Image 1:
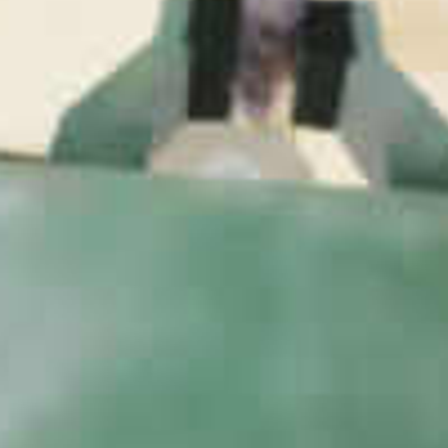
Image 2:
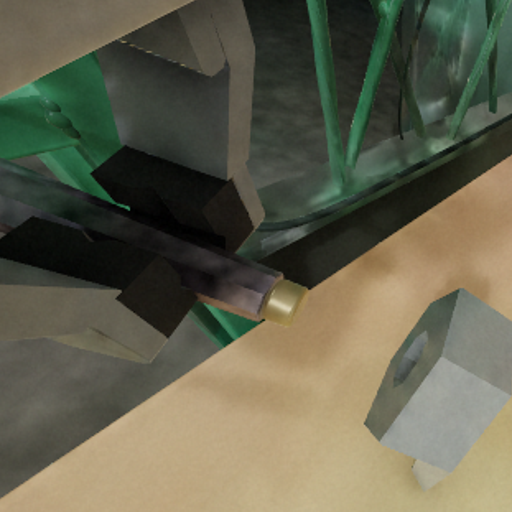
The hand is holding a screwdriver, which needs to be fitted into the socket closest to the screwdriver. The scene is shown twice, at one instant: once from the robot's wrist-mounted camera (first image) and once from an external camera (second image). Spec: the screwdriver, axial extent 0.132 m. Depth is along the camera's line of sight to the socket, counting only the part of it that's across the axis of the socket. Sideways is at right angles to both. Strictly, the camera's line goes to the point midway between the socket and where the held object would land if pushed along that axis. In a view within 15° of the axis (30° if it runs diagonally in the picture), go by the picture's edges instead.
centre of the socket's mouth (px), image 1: (227, 187)
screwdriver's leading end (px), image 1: (255, 110)
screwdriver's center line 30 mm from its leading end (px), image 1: (269, 26)
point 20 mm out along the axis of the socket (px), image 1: (243, 154)
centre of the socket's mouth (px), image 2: (410, 358)
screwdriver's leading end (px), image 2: (300, 308)
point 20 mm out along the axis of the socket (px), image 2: (331, 316)
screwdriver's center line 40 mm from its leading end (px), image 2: (70, 221)
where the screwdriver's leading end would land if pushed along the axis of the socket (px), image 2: (401, 361)
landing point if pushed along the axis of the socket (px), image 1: (234, 157)
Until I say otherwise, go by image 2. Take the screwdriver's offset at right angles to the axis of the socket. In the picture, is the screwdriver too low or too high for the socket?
It's too low in the picture.
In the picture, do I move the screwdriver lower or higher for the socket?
Move it higher in the picture.
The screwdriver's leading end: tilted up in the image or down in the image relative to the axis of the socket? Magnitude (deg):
up, 8°
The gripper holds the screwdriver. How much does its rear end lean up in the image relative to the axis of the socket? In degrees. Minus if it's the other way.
-8
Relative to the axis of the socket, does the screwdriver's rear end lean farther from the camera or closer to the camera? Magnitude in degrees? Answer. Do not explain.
farther, 3°
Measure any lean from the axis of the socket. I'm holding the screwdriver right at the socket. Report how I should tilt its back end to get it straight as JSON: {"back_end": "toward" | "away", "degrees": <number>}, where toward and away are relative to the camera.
{"back_end": "toward", "degrees": 3}
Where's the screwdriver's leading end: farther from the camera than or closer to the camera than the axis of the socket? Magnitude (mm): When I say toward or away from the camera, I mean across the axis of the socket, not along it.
farther, 6 mm
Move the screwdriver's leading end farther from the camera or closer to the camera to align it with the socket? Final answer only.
closer
